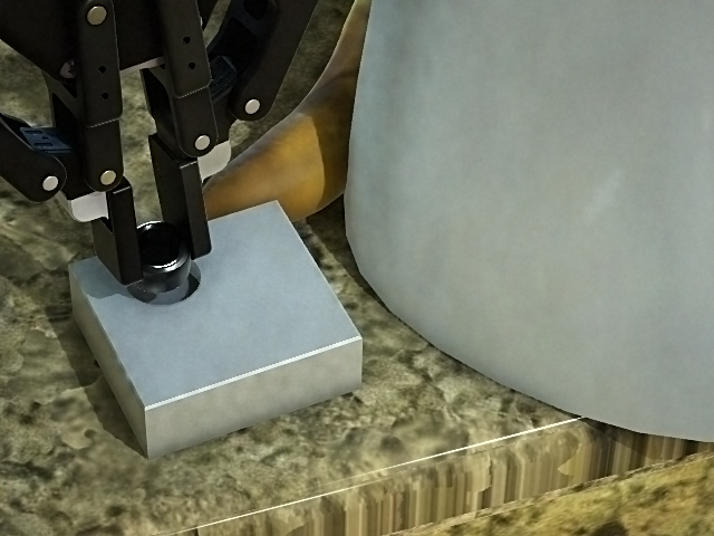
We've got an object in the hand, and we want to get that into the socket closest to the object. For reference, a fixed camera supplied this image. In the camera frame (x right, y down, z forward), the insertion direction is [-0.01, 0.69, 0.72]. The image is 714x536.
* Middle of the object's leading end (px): (157, 267)
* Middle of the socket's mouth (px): (162, 277)
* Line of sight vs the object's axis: 34 deg
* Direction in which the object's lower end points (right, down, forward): [-0.09, 0.56, 0.82]
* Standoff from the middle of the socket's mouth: 9 mm
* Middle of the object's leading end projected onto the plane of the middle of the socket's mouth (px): (158, 287)
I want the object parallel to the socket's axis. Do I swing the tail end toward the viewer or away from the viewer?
Away
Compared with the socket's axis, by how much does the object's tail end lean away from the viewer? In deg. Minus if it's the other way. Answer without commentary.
-10
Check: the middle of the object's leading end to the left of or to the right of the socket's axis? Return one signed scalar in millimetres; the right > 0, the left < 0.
-1
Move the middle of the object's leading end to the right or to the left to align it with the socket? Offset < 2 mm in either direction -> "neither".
neither
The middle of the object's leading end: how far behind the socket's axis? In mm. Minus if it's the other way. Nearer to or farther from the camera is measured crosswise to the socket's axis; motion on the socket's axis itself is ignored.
-4
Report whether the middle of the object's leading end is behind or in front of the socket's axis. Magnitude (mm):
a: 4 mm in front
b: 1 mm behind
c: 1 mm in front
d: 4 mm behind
a
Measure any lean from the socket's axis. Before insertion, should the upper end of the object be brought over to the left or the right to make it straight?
left
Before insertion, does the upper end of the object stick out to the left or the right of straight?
right
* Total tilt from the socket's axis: 10 deg
